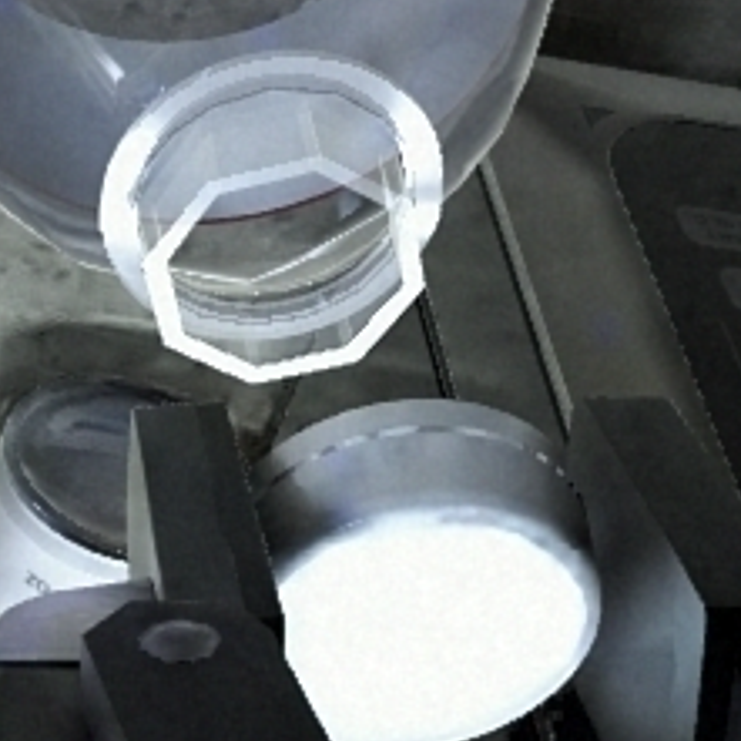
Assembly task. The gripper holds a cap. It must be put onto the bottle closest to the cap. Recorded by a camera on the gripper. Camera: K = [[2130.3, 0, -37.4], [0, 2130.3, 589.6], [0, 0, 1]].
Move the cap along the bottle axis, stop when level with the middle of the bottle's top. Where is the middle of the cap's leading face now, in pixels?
x=355, y=365

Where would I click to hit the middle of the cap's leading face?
x=395, y=533

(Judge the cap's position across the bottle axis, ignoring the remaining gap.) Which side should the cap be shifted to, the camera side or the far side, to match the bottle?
The camera side, 11.1 mm.

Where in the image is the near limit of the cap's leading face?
x=366, y=400

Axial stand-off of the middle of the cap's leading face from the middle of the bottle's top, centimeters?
2.04 cm

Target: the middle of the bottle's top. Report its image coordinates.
x=286, y=275

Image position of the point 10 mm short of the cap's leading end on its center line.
x=415, y=626
